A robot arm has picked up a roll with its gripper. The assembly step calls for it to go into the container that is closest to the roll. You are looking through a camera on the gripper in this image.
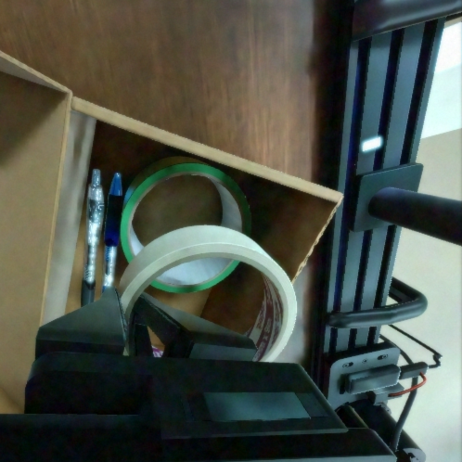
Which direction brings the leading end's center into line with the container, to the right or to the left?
Left
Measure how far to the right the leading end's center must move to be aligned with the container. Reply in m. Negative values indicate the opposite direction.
-0.023
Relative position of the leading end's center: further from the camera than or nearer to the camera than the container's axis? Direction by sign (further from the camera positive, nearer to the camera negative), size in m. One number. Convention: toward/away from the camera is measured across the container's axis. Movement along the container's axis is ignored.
-0.009
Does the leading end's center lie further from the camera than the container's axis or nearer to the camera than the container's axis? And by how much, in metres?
Nearer, 0.009 m
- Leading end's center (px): [197, 303]
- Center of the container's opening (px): [160, 321]
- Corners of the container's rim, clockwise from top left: [70, 108], [335, 201], [206, 431], [30, 411]
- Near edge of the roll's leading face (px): [181, 227]
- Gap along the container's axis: 0.005 m
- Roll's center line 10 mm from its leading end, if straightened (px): [200, 313]
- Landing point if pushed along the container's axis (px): [195, 299]
